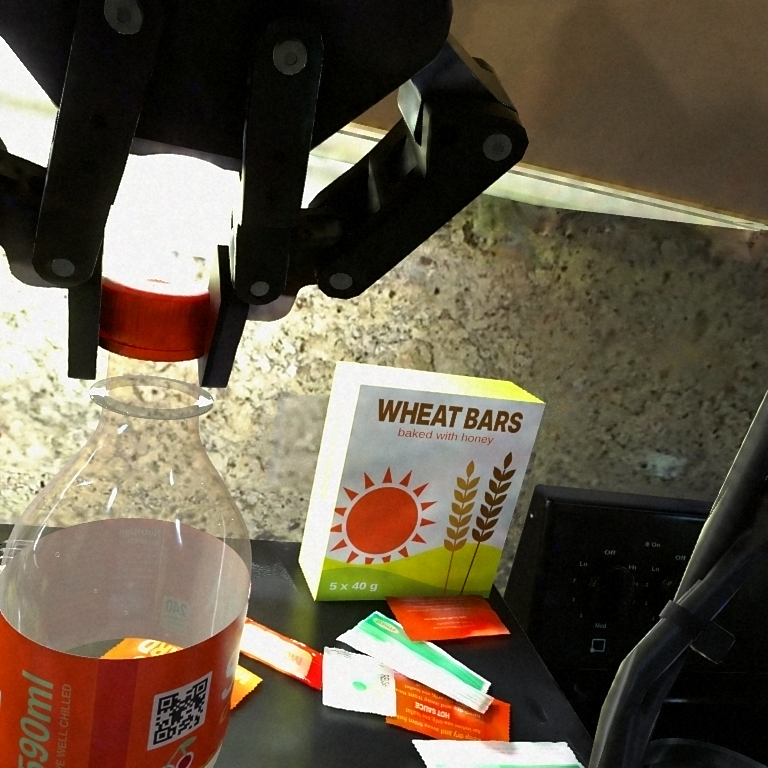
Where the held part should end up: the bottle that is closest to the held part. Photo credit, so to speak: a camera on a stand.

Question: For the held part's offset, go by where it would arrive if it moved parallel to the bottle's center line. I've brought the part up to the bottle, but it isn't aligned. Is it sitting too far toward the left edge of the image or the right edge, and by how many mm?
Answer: The left edge, 2.0 mm
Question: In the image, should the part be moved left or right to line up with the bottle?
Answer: Right
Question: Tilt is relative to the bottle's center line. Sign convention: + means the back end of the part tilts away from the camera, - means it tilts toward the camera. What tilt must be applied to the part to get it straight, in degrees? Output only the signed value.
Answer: +3
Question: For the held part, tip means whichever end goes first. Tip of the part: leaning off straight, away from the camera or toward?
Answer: Away
